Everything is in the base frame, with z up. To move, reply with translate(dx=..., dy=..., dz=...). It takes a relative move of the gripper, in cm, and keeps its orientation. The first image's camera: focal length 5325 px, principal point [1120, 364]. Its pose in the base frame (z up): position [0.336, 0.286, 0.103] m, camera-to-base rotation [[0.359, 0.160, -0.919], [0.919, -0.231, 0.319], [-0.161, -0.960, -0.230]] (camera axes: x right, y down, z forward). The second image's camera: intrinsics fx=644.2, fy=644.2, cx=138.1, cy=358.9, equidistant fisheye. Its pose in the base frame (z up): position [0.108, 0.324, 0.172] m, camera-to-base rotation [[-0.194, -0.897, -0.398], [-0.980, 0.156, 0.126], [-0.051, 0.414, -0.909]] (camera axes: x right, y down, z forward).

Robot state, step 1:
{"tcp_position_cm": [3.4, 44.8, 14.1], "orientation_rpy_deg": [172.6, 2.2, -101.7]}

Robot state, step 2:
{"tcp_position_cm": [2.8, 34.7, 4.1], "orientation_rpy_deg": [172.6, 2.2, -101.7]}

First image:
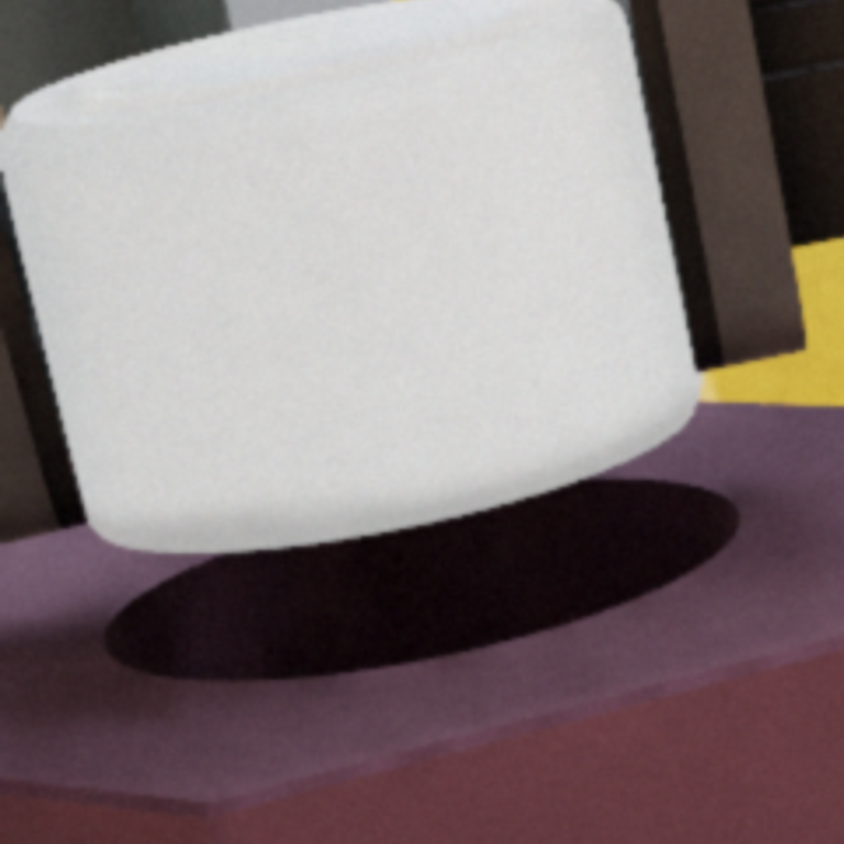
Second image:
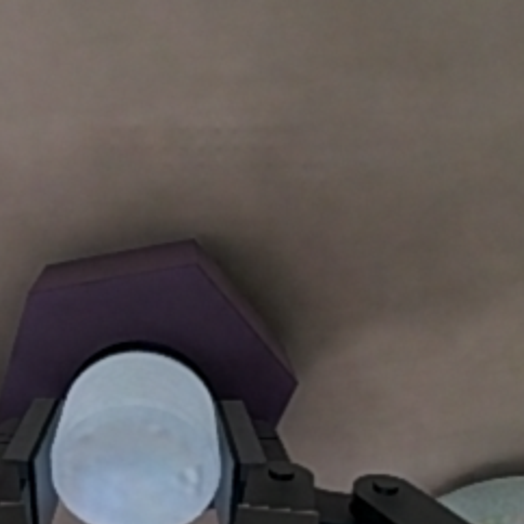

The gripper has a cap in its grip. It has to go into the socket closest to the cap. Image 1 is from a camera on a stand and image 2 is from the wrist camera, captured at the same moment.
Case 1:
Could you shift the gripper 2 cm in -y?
translate(dx=0.0, dy=-2.0, dz=0.0)
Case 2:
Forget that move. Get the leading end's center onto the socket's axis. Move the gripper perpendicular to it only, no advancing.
translate(dx=-0.2, dy=0.1, dz=0.0)
